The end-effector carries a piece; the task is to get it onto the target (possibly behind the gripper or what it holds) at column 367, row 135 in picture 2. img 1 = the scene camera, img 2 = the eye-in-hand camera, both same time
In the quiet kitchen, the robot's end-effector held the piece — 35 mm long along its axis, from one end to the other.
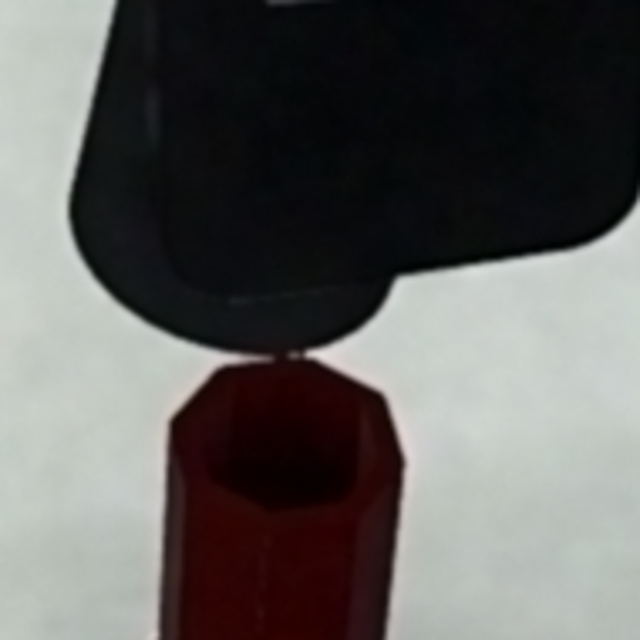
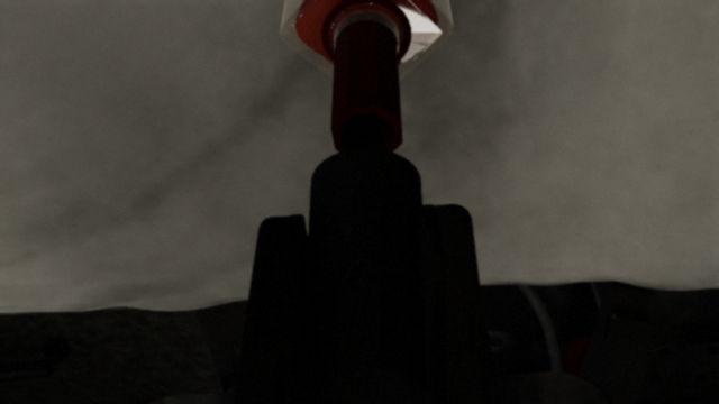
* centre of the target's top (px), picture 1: (287, 442)
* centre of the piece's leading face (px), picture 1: (233, 235)
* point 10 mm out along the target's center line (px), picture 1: (297, 313)
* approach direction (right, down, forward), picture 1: [-0.09, 0.61, 0.79]
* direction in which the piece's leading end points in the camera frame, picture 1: [-0.24, 0.61, 0.76]
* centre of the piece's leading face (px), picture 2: (365, 182)
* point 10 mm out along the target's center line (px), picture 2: (367, 173)
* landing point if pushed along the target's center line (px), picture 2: (365, 118)
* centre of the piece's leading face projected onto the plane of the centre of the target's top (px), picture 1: (220, 447)
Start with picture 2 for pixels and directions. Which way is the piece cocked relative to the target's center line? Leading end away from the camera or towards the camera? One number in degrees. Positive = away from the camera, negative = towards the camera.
-9
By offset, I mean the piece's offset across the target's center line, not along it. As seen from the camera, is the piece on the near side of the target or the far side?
near
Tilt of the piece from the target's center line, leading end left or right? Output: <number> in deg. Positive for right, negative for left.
0
